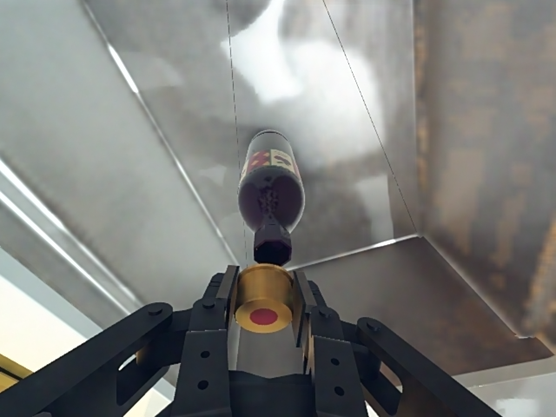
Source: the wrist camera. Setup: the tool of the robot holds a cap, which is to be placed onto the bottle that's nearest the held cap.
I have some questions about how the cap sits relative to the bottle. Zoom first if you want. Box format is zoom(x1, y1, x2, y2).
zoom(220, 210, 340, 330)
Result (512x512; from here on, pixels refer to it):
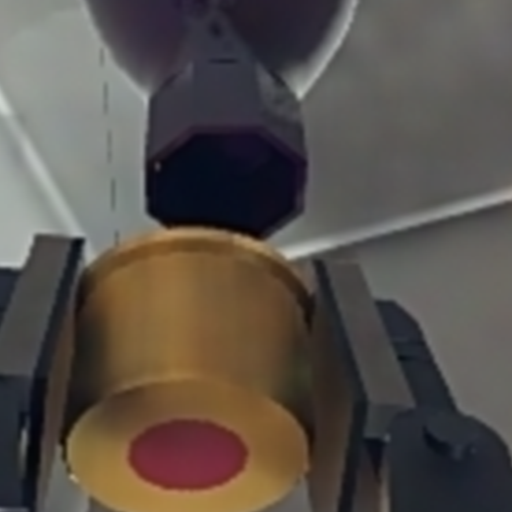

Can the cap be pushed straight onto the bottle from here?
Not yet. Shift the cap 5 mm right and 3 mm closer to the camera. Then slide it straight on.

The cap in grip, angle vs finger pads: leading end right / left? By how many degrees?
left, 1°

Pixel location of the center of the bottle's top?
(226, 188)

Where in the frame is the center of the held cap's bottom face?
(192, 317)

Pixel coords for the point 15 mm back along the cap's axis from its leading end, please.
(189, 418)

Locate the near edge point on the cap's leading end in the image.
(190, 228)

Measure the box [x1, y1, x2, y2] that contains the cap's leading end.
[67, 228, 315, 395]

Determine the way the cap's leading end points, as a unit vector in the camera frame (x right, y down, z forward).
[-0.02, -0.53, 0.85]

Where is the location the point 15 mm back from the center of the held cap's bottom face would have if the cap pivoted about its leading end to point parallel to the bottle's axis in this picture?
(190, 416)

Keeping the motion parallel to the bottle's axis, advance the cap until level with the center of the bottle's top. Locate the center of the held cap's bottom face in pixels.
(194, 201)
